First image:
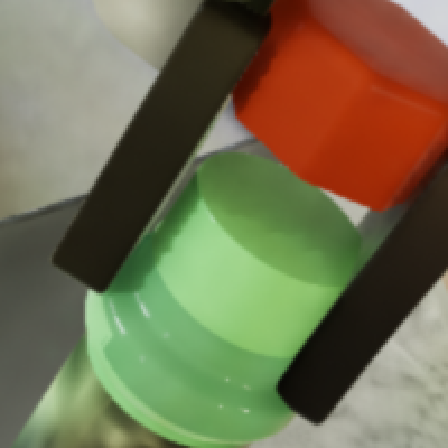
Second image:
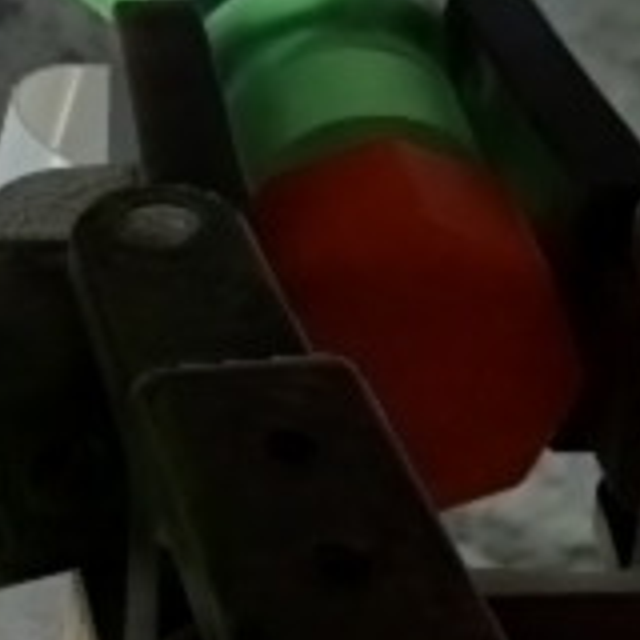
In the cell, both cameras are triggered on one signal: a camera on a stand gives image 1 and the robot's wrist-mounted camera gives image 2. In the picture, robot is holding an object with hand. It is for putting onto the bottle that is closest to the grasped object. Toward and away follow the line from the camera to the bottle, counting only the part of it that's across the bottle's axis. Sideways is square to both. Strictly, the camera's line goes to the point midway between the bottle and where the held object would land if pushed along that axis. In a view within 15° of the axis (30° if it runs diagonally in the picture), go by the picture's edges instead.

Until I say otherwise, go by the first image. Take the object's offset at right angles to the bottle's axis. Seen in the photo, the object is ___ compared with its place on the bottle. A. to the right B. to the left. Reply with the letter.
B

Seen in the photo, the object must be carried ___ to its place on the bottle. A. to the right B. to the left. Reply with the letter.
A

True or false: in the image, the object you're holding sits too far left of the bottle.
True

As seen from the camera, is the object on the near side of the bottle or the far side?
far

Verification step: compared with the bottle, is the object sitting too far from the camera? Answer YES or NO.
YES
